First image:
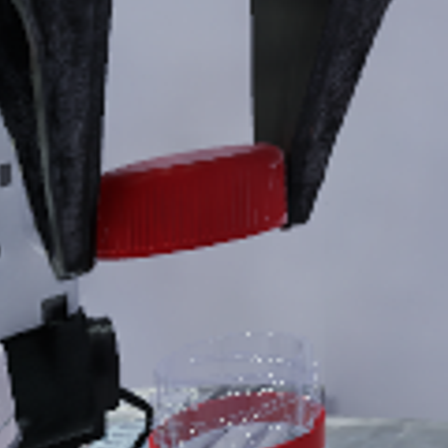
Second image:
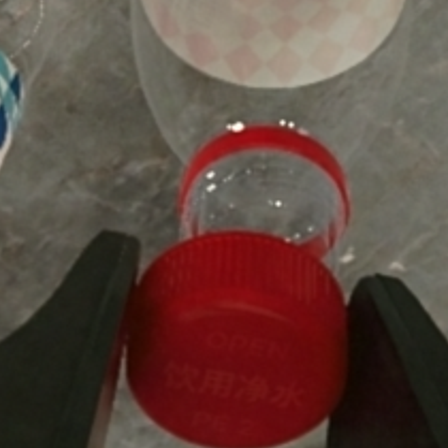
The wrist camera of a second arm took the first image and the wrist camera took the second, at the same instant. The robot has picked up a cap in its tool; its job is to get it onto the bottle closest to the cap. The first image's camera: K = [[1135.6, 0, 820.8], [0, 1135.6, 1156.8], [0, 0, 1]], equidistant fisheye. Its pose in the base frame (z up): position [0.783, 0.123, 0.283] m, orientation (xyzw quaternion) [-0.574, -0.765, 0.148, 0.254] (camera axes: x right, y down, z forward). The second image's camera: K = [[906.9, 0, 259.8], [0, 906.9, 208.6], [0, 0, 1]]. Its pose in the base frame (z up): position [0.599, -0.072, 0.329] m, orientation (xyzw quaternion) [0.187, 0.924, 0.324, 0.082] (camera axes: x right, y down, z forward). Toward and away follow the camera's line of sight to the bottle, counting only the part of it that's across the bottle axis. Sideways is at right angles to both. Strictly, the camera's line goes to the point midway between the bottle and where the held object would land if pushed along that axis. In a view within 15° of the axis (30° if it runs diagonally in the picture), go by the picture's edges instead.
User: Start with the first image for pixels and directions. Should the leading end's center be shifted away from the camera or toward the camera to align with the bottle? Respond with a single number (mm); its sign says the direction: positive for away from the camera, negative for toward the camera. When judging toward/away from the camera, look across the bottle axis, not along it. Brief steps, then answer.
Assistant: The first image: leading end at (189, 236), bottle at (233, 354)
The second image: leading end at (239, 315), bottle at (262, 261)
Let g be the gap along the axis, d the offset away from the first image's camera, and s the offset to the right in the first image
s ≈ -5.9 mm
In the first image it looks 20.0 mm out along the axis: 0.95 g + 0.31 d + 0.01 s = 20.0
In the second image it looks 7.3 mm out along the axis: 0.67 g - 0.66 d + 0.33 s = 7.3
Solving: g = 19.3 mm, d = 5.6 mm
=> -5.6
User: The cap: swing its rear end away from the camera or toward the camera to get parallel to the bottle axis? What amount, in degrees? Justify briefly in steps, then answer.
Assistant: If it were straight, the cap would be seen about 78° from end-on
It's seen about 82° from end-on
Its rear end leans 82 - 78 = 4° away from the camera, so its leading end points toward the camera
=> 4 degrees toward
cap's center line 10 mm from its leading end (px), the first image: (187, 174)
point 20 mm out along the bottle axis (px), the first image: (230, 232)
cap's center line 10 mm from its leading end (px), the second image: (236, 369)
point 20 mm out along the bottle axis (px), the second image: (258, 359)
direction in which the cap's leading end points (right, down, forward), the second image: [0.02, -0.58, 0.82]
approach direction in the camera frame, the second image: [0.03, -0.63, 0.78]
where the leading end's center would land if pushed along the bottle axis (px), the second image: (245, 223)
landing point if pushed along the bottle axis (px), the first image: (194, 350)
